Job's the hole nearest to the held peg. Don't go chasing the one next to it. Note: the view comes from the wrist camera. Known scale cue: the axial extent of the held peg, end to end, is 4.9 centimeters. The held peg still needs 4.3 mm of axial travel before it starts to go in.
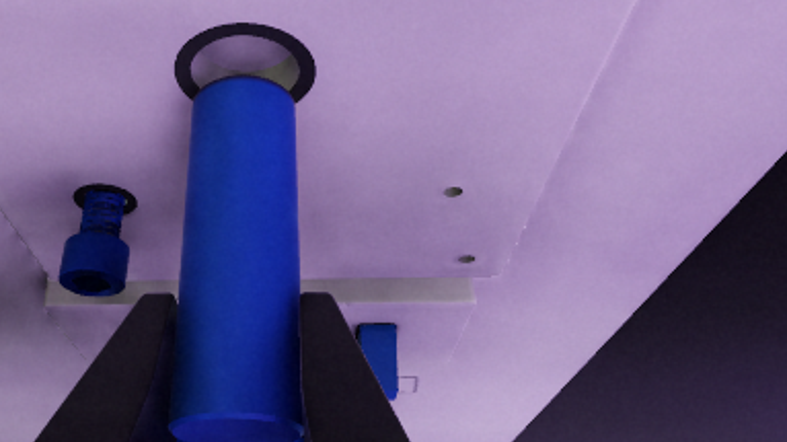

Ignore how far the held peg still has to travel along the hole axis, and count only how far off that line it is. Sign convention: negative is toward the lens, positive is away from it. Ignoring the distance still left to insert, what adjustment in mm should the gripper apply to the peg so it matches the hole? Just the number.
-2.8
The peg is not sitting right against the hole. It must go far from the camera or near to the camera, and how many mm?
Near to the camera, by 2.8 mm.
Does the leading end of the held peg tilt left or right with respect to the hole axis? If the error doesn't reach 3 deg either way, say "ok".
ok
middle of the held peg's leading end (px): (243, 106)
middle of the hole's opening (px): (244, 74)
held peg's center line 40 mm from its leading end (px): (238, 357)
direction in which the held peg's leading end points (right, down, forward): [0.02, -0.82, 0.57]
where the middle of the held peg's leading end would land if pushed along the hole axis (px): (244, 85)
